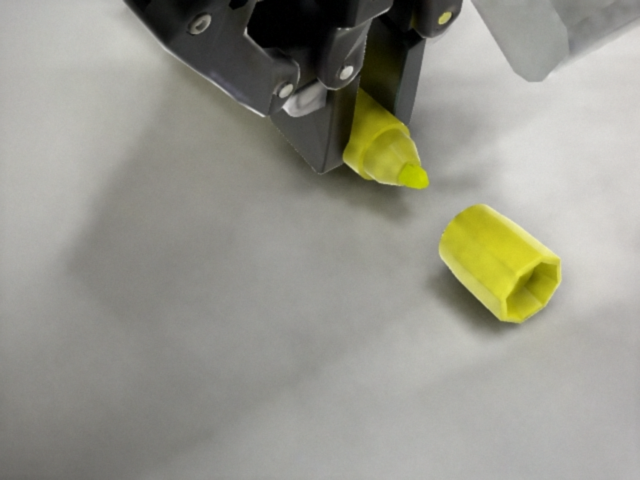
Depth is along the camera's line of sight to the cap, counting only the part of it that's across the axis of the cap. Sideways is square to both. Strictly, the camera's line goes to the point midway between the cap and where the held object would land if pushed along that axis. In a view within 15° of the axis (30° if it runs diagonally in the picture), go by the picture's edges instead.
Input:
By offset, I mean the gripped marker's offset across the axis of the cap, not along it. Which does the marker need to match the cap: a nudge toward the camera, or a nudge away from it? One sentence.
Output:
It needs a nudge toward the camera.
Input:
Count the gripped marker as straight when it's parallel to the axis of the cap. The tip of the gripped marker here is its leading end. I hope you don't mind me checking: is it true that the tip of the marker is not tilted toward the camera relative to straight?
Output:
Yes
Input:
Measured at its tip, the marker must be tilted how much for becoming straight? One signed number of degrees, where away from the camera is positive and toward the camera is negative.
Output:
-2°
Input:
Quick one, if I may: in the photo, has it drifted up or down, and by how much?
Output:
Up, 1.8 mm
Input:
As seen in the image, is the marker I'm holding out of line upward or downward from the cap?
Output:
upward
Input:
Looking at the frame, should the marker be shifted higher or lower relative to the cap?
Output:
Lower
